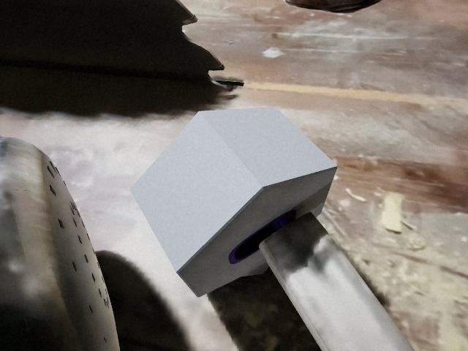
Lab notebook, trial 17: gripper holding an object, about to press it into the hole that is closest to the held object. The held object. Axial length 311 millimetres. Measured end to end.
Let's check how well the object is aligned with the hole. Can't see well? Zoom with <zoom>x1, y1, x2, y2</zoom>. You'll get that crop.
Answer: <zoom>200, 120, 430, 350</zoom>
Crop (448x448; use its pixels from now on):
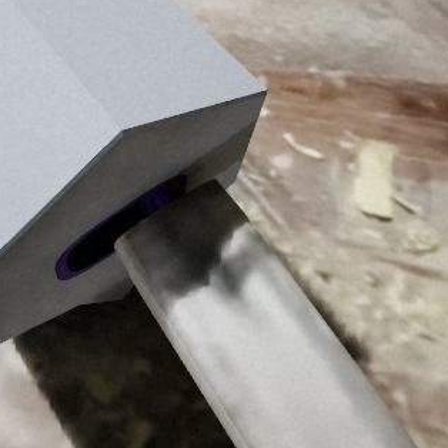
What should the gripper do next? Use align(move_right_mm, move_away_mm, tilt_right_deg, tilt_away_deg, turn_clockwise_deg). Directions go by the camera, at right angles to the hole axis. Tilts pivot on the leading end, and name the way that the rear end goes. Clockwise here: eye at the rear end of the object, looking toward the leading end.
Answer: align(-8.7, -0.1, 4, -8, 0)
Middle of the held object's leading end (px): (162, 210)
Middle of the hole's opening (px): (123, 228)
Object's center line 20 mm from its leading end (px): (221, 295)
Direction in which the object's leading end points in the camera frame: [-0.52, -0.78, 0.35]
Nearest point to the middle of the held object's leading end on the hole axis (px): (129, 236)
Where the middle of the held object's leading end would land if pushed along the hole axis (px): (156, 202)
